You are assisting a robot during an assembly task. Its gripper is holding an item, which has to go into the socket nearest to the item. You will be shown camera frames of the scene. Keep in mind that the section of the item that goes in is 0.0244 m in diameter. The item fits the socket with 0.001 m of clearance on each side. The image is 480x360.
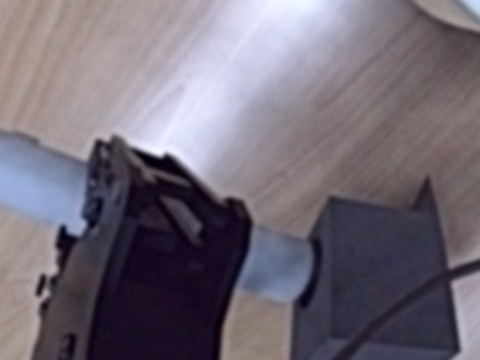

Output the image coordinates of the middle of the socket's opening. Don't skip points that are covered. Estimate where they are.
[310, 272]
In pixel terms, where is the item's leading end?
[296, 271]
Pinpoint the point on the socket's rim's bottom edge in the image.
[302, 309]
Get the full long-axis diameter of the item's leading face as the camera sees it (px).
66 px
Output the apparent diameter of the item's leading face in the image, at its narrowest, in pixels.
31 px
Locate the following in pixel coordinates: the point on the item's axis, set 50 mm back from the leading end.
[168, 229]
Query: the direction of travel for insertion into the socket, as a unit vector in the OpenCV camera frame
[0.98, 0.21, -0.07]
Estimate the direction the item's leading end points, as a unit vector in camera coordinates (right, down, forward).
[0.92, 0.36, 0.15]
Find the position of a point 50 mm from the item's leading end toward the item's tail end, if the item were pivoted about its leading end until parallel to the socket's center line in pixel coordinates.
[160, 243]
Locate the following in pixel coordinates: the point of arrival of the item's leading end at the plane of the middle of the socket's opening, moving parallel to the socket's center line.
[307, 272]
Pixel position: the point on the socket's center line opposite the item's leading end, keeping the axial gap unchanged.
[298, 270]
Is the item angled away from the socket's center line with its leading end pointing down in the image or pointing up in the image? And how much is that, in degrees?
down, 6 degrees
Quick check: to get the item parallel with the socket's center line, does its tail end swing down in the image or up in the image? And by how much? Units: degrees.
down, 6 degrees
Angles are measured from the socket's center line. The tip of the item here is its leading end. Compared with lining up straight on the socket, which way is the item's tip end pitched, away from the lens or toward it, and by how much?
Away from the lens, 15°
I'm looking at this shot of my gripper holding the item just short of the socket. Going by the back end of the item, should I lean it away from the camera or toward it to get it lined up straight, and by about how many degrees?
Away from the camera, 15°
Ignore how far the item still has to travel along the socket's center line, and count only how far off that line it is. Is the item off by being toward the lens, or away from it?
Away from the lens, 3.9 mm.
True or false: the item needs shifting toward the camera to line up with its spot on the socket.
True
